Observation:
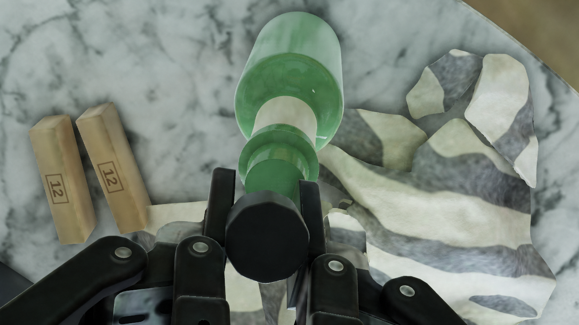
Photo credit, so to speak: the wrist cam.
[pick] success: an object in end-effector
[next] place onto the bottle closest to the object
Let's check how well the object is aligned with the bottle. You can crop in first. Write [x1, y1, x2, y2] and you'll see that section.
[140, 115, 350, 325]
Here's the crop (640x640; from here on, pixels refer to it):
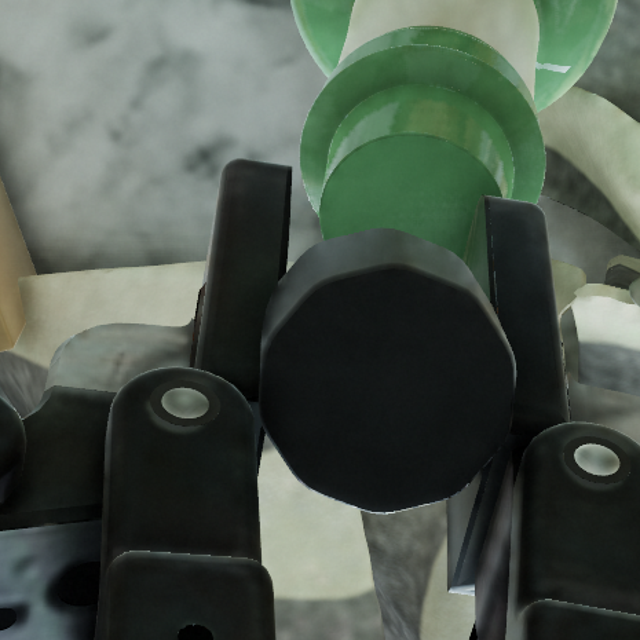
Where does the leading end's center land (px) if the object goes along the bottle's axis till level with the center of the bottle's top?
(403, 207)
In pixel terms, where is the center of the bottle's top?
(412, 219)
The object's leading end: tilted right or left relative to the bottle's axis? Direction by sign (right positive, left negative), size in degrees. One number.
-5
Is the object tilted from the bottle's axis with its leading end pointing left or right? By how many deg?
left, 5°
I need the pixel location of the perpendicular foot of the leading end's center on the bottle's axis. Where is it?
(388, 359)
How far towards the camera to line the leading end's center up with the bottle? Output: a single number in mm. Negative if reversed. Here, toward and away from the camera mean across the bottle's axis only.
-1.3
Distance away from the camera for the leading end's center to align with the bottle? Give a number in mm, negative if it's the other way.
+1.3
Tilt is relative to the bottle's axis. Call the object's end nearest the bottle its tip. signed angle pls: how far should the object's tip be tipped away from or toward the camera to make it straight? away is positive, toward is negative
-13°
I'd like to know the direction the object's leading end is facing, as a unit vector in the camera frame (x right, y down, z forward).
[-0.08, -0.19, 0.98]
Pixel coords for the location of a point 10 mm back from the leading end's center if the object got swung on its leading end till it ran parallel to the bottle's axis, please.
(368, 399)
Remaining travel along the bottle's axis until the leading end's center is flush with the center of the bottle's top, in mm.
30.6 mm
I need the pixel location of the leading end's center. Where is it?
(378, 345)
